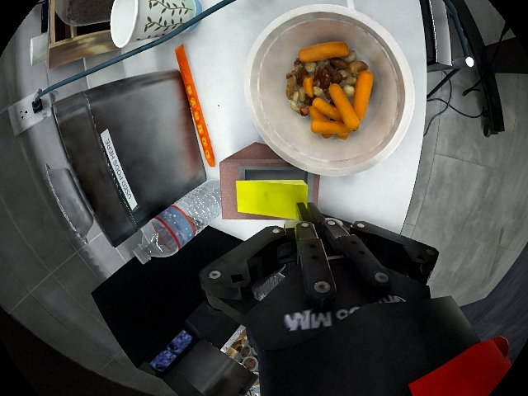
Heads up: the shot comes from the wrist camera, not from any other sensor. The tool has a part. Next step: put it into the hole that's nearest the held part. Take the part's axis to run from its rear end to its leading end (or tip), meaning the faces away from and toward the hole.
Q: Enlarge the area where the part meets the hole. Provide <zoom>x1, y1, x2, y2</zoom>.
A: <zoom>210, 130, 340, 260</zoom>
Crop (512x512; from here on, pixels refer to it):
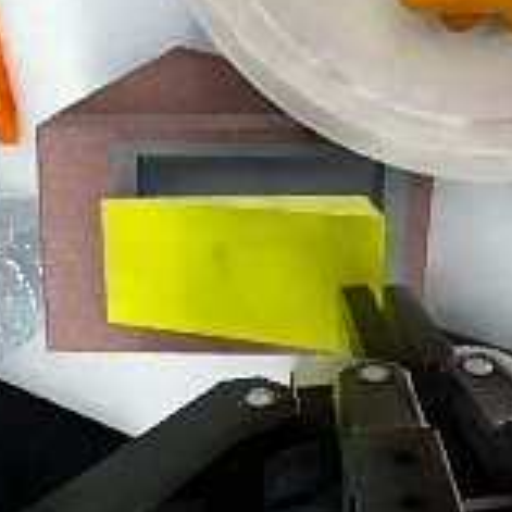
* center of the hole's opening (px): [261, 221]
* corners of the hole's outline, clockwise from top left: [137, 154], [386, 159], [377, 285], [138, 283]
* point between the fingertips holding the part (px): [369, 328]

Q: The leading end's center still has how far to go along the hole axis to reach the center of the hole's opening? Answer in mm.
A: Hard to tell from this far: about 28 to 51 mm. A closer look would help.

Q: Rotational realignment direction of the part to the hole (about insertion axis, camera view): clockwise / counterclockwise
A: clockwise

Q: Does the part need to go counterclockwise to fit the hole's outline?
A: No
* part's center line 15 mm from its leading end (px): [236, 276]
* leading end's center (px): [234, 259]
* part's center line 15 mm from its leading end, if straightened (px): [236, 280]
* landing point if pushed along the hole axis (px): [230, 223]

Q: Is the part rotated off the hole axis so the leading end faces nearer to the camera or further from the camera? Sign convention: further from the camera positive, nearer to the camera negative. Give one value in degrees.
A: 4
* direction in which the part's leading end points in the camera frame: [0.00, -0.25, 0.97]
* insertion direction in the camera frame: [0.00, -0.31, 0.95]
